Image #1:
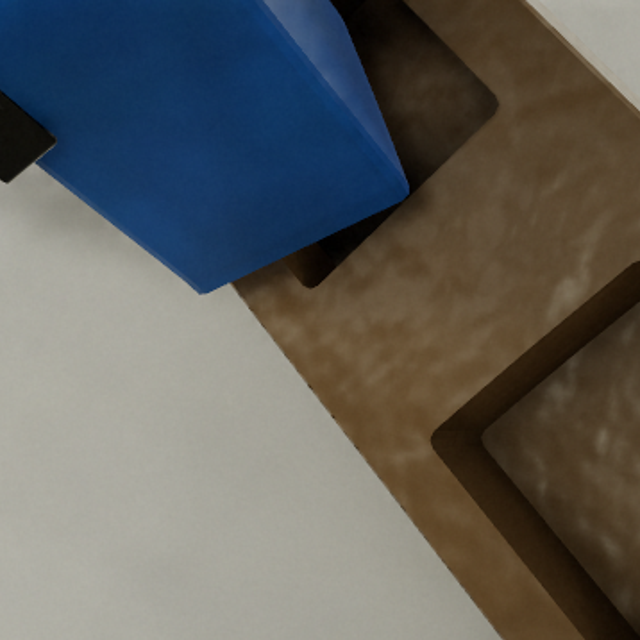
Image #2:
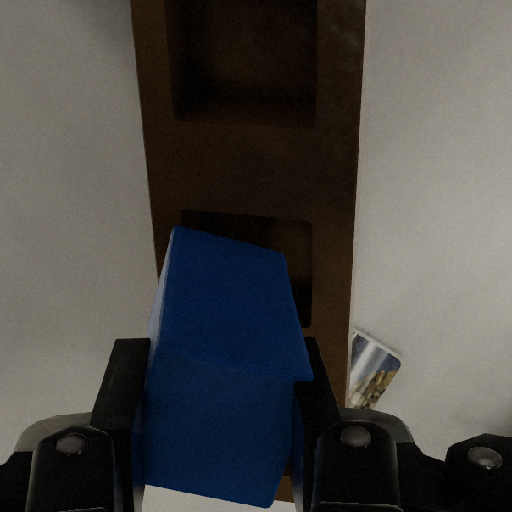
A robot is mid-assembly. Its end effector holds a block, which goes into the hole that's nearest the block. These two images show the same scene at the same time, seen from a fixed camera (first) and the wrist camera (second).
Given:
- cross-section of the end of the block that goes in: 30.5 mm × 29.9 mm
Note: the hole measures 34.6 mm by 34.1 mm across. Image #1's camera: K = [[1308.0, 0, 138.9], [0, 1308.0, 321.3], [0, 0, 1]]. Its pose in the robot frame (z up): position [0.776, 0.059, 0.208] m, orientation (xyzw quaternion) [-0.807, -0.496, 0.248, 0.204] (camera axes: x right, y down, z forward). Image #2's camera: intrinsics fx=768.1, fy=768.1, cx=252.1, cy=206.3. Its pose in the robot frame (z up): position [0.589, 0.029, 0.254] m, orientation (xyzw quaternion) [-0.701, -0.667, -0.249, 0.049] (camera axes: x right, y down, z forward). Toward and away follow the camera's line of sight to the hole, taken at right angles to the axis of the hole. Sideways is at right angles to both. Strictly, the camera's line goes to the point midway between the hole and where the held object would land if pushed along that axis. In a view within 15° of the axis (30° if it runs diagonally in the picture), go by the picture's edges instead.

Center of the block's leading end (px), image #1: (271, 153)
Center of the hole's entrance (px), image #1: (323, 111)
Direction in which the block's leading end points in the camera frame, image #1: [0.50, 0.34, 0.79]
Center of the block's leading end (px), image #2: (216, 290)
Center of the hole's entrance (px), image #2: (247, 270)
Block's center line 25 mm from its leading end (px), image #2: (215, 337)
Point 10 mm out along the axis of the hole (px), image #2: (240, 293)
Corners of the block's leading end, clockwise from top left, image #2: (173, 223), (287, 251), (256, 353), (146, 329)
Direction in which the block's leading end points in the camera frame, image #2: [-0.04, -0.33, 0.94]
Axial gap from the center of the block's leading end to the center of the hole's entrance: 6.8 mm
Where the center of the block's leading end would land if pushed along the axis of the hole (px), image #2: (221, 275)
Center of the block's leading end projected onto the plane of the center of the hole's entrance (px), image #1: (296, 162)
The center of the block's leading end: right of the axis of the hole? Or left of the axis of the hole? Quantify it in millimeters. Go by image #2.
6.1 mm left
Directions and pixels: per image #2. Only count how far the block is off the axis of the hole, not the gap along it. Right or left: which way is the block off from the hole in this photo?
It's off to the left.
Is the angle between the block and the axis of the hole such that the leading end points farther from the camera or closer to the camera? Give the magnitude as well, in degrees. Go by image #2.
14 degrees farther
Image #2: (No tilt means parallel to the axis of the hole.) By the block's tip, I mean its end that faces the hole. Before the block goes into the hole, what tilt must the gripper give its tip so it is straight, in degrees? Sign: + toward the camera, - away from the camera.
+14°
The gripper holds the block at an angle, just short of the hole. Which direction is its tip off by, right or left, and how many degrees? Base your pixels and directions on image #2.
Left, 9 degrees
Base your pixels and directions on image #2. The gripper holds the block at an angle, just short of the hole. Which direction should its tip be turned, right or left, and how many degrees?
Right, 9 degrees
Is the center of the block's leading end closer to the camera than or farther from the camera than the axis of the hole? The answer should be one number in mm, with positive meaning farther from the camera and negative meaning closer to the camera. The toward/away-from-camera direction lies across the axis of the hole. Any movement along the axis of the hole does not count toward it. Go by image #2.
+4.3
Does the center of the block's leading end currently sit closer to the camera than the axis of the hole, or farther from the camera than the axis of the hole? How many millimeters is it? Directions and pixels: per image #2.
4.3 mm farther
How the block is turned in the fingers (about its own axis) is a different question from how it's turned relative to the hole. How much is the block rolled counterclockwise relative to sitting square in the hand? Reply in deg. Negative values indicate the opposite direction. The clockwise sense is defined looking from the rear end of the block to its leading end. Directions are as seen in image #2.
-15
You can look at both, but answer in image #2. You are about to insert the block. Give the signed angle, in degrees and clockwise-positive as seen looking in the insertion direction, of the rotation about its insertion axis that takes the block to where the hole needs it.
-16°
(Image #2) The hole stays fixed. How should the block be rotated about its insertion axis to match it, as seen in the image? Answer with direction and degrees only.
counterclockwise 16 degrees
